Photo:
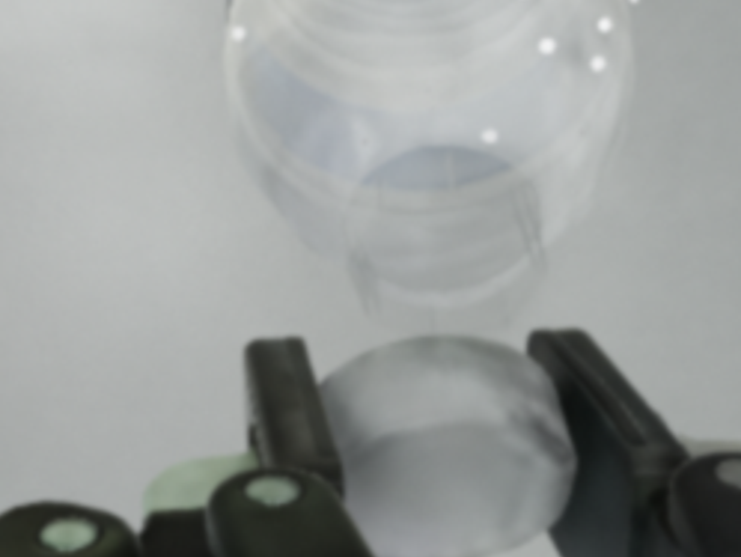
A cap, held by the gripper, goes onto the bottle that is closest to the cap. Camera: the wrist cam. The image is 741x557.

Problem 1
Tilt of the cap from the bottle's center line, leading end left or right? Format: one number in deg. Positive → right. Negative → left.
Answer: -6

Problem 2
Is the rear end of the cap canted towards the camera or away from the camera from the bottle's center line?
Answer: away

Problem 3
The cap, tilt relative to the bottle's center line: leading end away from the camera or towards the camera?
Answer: towards

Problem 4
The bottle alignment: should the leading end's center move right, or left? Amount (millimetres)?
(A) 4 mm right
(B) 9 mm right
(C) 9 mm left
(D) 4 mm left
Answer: A

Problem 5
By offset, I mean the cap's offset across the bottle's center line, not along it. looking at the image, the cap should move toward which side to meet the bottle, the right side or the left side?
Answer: the right side

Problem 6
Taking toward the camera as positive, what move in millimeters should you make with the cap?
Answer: 8 mm
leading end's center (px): (425, 414)
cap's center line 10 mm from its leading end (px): (440, 486)
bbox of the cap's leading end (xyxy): [297, 330, 554, 487]
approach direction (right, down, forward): [0.12, -0.56, 0.82]
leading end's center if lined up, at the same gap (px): (455, 357)
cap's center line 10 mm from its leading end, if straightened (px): (429, 475)
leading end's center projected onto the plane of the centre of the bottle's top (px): (418, 324)
